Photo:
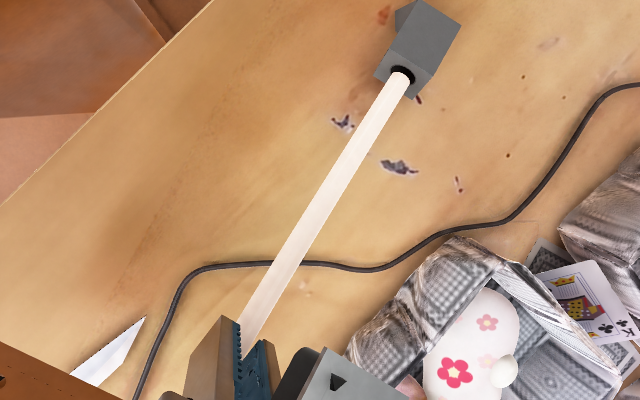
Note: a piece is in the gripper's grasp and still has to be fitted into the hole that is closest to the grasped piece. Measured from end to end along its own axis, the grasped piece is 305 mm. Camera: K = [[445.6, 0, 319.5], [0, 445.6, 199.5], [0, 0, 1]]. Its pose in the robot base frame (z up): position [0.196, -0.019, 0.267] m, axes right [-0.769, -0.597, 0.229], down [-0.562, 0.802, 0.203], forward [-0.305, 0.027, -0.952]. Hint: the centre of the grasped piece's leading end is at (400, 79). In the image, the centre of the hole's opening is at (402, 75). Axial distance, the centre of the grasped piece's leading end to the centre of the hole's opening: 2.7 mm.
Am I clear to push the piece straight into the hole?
Yes. It's lined up and straight, so guide it straight in.

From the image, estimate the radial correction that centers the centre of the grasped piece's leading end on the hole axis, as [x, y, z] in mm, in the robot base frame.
[0.1, -0.1, 0.2]

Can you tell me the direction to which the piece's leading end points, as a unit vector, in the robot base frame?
[0.00, -0.95, -0.33]

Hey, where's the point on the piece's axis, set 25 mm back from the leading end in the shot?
(379, 115)

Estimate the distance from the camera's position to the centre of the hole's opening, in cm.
25.0 cm

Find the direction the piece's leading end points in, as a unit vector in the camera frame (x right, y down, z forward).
[0.49, -0.83, 0.28]

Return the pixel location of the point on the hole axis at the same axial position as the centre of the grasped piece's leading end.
(400, 79)

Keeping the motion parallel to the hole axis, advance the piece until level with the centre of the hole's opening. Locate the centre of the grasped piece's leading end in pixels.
(402, 75)
